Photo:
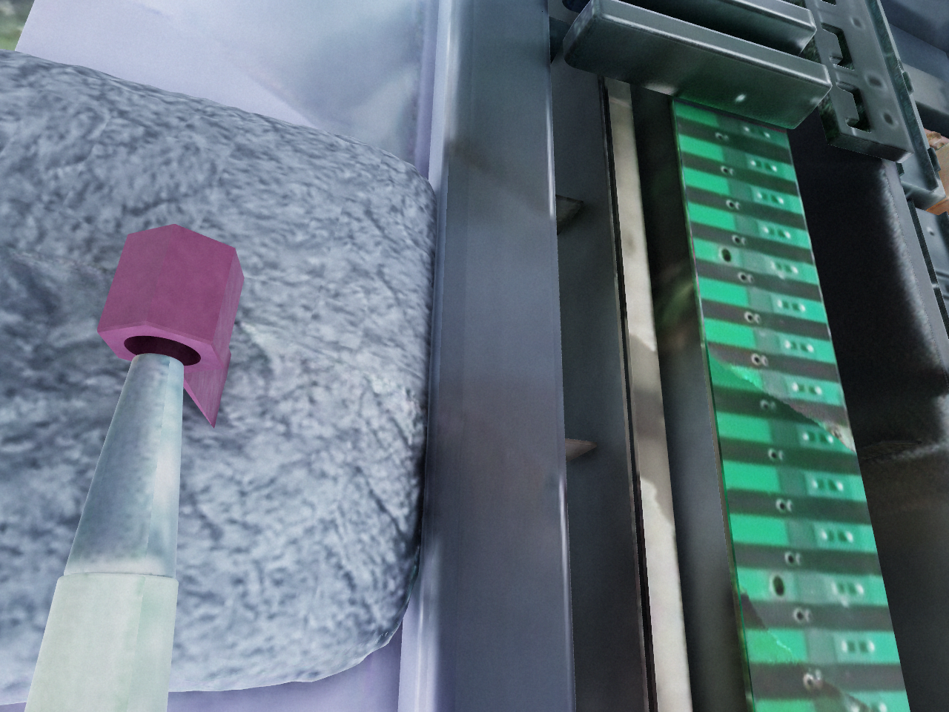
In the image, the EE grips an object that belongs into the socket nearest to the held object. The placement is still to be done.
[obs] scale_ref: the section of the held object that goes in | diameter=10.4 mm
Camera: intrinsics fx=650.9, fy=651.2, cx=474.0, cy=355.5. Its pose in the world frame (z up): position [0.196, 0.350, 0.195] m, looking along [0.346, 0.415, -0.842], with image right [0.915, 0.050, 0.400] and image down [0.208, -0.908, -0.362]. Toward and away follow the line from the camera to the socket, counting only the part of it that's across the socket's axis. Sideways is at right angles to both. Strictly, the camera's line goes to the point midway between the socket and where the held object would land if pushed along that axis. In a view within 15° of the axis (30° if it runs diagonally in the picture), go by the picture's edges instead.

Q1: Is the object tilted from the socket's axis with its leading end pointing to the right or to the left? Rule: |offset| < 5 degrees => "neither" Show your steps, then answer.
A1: Leading end at (159, 361)
50 mm back along its center line: (91, 688)
If it were straight, that would be at (69, 687)
The difference has a component of 21.5 px to the right
At about 8.08 px/mm, that's 21.5 / 8.08 = 2.7 mm
Its rear end leans asin(2.7 / 50) = 3° that way, so its leading end points to the left
So: neither
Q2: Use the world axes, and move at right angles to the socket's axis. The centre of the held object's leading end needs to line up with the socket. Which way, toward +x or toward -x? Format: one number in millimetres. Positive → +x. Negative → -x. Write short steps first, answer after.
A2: Move to the right ≈ 0.2 mm, along [1.00, 0.00, -0.09]
Move away from the viewer ≈ 0.1 mm, along [-0.09, 0.00, -1.00]
x: 0.2 × 1.0 + 0.1 × -0.09 = 0.2 mm
So: +0.2
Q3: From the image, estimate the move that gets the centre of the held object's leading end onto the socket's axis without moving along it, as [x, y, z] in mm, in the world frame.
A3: [0.2, 0.0, -0.1]
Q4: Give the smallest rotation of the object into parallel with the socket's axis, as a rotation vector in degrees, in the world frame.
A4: [2, 0, -3]
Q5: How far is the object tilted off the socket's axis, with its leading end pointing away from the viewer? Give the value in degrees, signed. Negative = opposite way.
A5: +2
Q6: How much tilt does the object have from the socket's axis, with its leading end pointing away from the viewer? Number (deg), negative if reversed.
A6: +2
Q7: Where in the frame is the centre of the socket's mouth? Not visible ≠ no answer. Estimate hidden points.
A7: (163, 351)
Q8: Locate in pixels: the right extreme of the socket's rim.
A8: (200, 360)
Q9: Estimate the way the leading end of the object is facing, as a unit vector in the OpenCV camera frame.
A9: [-0.01, -0.91, 0.42]
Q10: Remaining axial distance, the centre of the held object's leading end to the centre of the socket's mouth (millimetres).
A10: 2.1 mm
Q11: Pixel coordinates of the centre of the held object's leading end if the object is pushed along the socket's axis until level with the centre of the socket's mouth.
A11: (162, 351)
